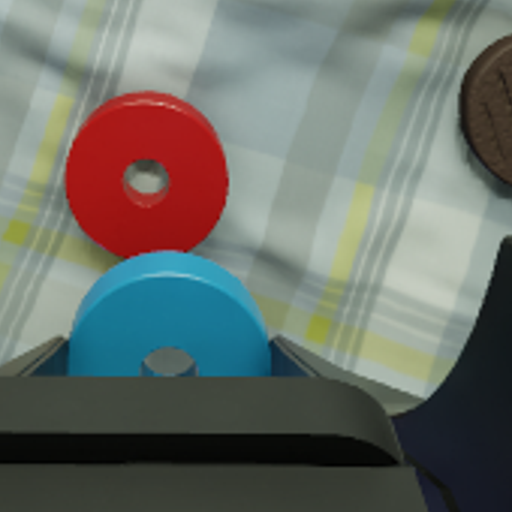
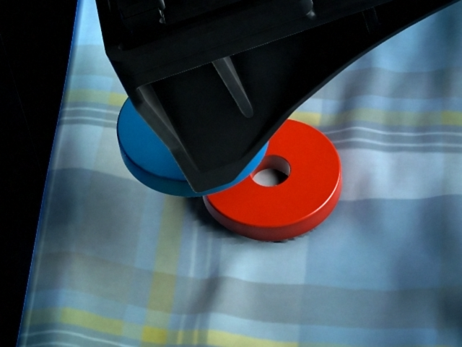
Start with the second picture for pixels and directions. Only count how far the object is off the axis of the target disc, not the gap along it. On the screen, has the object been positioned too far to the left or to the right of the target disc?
It has been positioned too far to the left.
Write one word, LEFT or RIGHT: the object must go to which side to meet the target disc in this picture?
RIGHT
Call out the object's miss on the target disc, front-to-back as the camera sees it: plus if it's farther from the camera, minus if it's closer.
-7.9 mm
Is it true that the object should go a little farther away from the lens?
Yes
